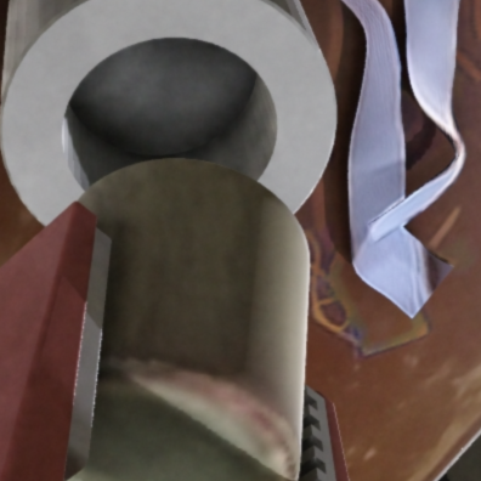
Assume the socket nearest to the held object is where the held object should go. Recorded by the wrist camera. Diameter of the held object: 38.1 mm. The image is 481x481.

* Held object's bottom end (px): (186, 251)
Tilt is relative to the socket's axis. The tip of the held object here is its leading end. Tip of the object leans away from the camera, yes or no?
No
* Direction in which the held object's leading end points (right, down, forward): [0.10, -0.65, 0.75]
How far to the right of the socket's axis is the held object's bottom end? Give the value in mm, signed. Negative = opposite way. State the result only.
-0.4
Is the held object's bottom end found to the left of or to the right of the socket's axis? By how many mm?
0.4 mm left
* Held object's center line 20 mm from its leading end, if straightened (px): (200, 336)
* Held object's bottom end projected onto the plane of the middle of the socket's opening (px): (168, 137)
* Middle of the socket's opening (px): (170, 135)
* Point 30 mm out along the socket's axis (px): (186, 233)
